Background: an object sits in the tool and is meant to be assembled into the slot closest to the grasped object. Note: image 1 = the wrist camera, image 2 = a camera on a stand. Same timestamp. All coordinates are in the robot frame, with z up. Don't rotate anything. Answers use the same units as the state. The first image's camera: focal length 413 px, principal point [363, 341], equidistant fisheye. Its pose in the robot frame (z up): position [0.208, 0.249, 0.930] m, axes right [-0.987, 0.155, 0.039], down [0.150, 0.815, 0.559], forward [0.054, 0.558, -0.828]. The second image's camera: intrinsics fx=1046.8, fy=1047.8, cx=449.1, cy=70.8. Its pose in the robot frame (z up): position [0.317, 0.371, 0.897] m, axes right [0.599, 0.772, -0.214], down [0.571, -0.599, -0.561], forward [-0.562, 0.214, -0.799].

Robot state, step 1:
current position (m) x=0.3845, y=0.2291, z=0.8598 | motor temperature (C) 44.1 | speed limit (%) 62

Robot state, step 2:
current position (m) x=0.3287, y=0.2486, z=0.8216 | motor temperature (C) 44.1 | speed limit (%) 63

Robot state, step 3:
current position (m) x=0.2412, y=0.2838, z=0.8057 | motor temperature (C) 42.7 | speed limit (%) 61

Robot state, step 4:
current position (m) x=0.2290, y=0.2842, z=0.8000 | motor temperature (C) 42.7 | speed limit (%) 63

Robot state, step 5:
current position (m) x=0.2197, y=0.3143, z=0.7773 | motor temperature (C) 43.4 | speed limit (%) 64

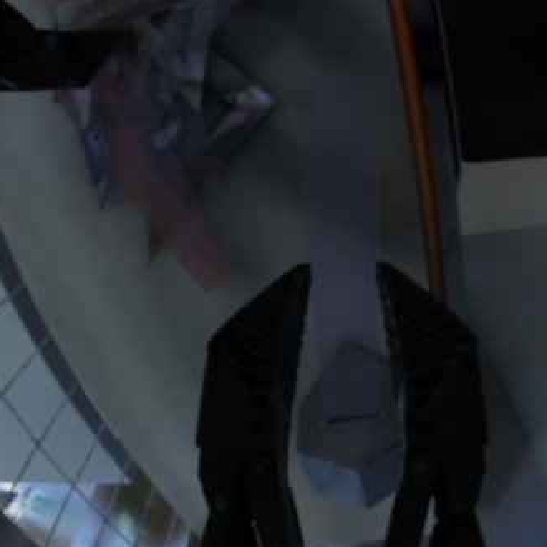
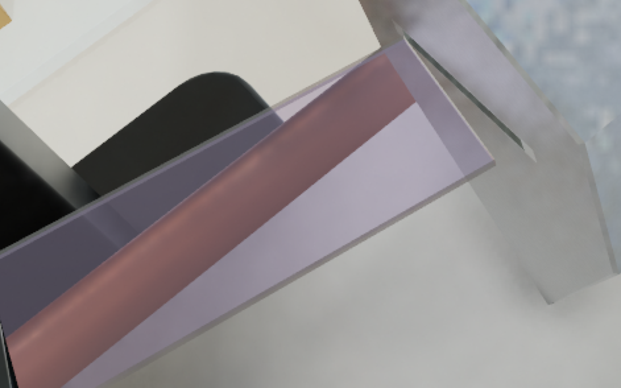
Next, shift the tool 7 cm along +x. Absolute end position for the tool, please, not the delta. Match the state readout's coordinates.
x=0.2897, y=0.3143, z=0.7773
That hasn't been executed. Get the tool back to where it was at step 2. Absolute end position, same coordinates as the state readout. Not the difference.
x=0.3287, y=0.2486, z=0.8216
